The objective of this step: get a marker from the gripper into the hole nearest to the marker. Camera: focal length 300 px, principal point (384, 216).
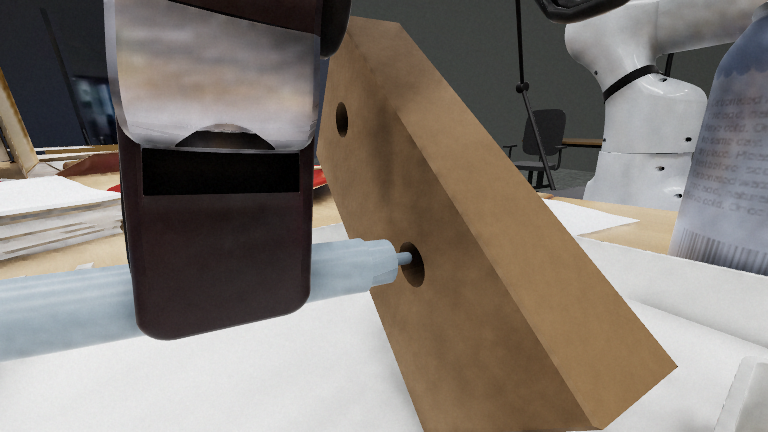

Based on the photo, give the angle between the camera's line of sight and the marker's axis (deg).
57°

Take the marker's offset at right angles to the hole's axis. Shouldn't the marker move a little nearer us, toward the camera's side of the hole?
No

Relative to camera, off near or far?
Near

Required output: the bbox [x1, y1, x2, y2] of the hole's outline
[399, 241, 424, 287]

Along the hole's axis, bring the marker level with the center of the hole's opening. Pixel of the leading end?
(412, 257)

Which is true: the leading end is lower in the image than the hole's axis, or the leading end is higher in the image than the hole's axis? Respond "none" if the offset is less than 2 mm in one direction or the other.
none

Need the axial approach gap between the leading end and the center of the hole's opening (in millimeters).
0.3 mm

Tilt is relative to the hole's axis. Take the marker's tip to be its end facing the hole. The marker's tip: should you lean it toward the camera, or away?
toward

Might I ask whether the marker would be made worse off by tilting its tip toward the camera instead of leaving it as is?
No

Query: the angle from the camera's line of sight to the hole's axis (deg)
61°

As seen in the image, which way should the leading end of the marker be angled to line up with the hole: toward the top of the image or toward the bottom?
top

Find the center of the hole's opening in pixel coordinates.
(411, 264)

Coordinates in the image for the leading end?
(411, 257)

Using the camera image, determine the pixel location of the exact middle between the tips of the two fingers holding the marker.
(234, 292)
